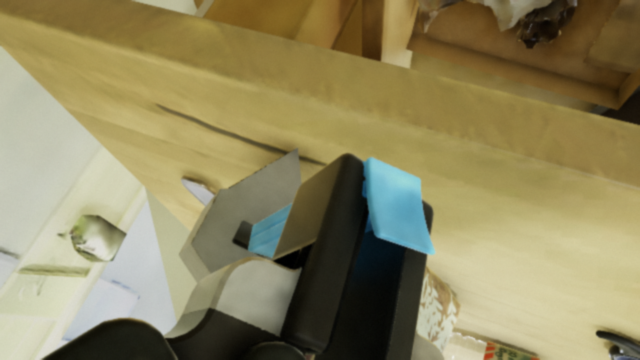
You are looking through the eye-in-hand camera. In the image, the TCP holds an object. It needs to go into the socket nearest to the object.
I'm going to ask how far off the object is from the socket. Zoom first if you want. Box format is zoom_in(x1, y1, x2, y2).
zoom_in(190, 200, 310, 320)
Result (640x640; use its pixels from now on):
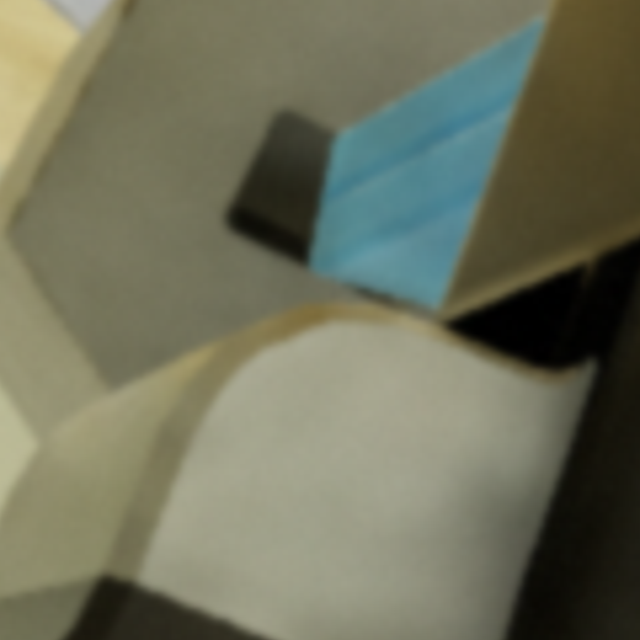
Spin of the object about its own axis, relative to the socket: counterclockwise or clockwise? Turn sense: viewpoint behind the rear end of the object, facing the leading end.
counterclockwise
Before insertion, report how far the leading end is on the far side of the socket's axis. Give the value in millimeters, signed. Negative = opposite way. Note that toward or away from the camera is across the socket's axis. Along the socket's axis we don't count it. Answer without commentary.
-3.4
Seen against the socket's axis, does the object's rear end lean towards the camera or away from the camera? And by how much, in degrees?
away, 10 degrees
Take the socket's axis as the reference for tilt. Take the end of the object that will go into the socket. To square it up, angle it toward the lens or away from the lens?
Away from the lens
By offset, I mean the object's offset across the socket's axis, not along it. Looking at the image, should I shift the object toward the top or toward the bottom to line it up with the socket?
Shift it toward the top of the image.
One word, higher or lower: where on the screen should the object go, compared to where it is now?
higher
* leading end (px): [424, 234]
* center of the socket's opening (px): [343, 210]
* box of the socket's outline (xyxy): [220, 104, 461, 316]
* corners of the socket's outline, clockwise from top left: [279, 104], [461, 197], [407, 316], [220, 224]
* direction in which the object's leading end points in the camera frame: [-0.52, 0.32, 0.79]
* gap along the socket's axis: 24.6 mm
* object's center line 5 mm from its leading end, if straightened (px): [451, 223]
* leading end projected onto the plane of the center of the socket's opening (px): [315, 277]
